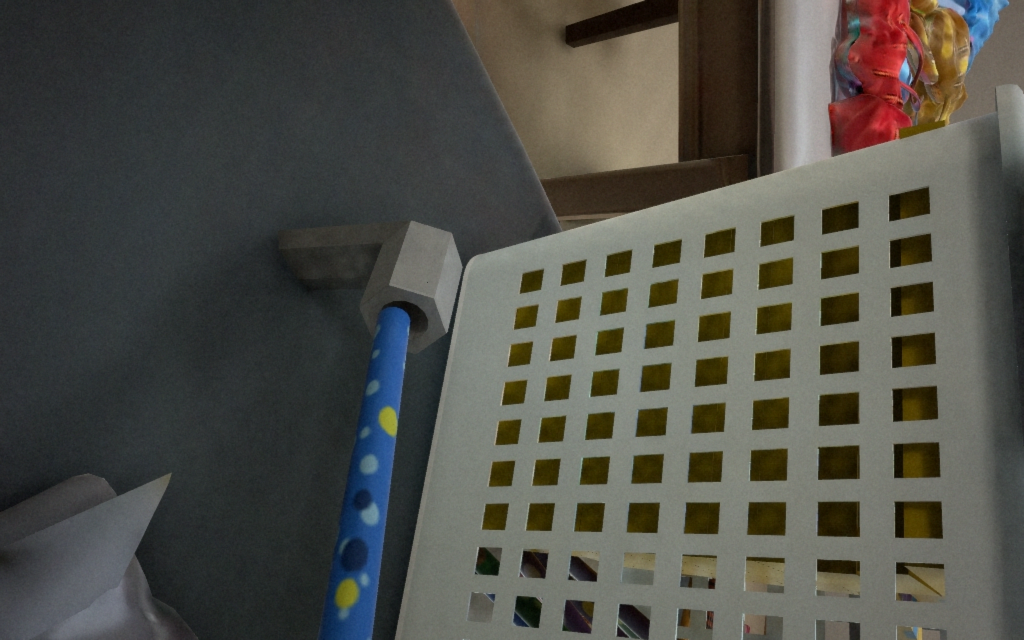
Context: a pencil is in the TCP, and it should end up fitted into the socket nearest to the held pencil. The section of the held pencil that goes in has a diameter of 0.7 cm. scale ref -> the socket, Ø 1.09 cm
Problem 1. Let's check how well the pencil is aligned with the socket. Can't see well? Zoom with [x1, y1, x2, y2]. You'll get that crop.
[290, 230, 480, 420]
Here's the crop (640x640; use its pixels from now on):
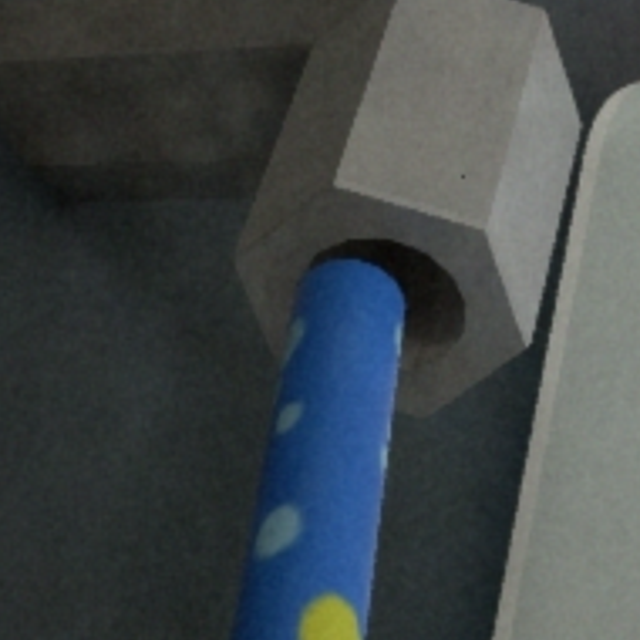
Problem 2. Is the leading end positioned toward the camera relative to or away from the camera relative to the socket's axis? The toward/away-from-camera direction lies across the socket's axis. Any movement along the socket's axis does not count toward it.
toward
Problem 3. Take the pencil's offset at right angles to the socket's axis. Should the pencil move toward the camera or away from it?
away
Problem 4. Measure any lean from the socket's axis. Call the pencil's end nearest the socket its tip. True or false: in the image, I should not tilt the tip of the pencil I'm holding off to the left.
True
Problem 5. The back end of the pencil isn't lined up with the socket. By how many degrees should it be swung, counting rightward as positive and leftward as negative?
-5°
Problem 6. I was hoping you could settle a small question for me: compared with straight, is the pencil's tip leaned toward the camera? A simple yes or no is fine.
No
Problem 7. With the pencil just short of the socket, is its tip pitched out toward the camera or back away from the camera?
Back away from the camera
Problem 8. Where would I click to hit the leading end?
x=349, y=305
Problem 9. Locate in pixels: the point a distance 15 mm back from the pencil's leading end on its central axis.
x=327, y=445
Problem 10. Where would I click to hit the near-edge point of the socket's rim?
x=401, y=242
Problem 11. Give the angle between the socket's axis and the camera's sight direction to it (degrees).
41°
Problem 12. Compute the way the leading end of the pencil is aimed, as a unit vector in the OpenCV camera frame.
[-0.04, -0.53, 0.84]
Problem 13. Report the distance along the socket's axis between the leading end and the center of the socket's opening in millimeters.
2.7 mm
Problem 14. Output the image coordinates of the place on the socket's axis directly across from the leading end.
x=373, y=332
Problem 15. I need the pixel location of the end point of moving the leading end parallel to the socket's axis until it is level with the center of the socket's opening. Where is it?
x=357, y=278
